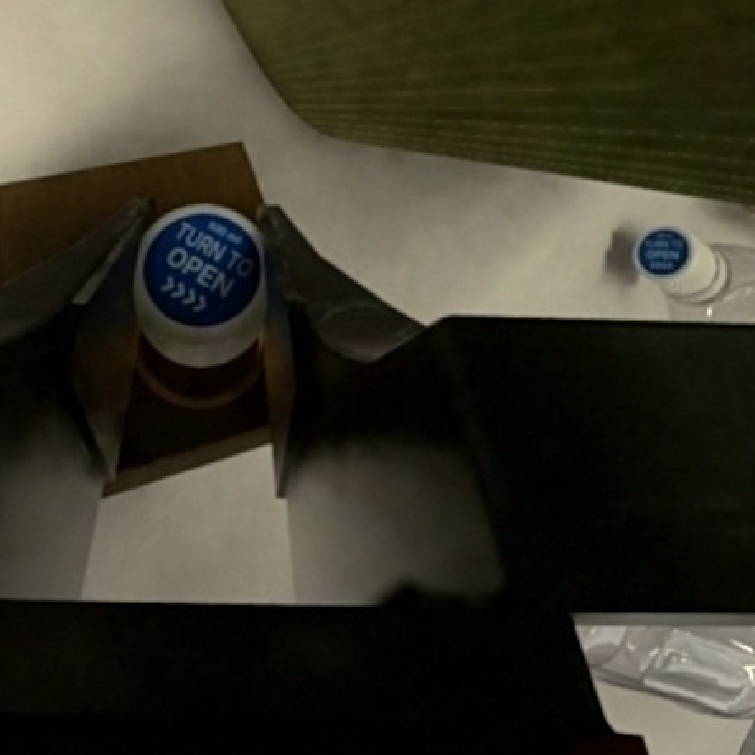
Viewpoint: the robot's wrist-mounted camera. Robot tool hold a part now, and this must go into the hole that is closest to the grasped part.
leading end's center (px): x=203, y=294
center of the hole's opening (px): x=201, y=327
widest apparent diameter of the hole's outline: 131 px
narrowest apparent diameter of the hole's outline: 125 px
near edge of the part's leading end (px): x=193, y=367
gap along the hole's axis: 22.2 mm
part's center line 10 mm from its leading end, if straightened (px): x=205, y=275
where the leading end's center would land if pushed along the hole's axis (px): x=198, y=329
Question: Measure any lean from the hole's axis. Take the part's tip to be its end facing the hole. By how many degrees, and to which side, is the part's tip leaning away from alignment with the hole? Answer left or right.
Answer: 3 degrees, right
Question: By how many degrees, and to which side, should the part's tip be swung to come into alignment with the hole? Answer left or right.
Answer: 3 degrees, left
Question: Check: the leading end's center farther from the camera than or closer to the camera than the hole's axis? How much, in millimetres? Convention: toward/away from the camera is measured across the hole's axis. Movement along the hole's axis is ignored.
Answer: closer, 0.5 mm
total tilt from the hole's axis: 3 degrees
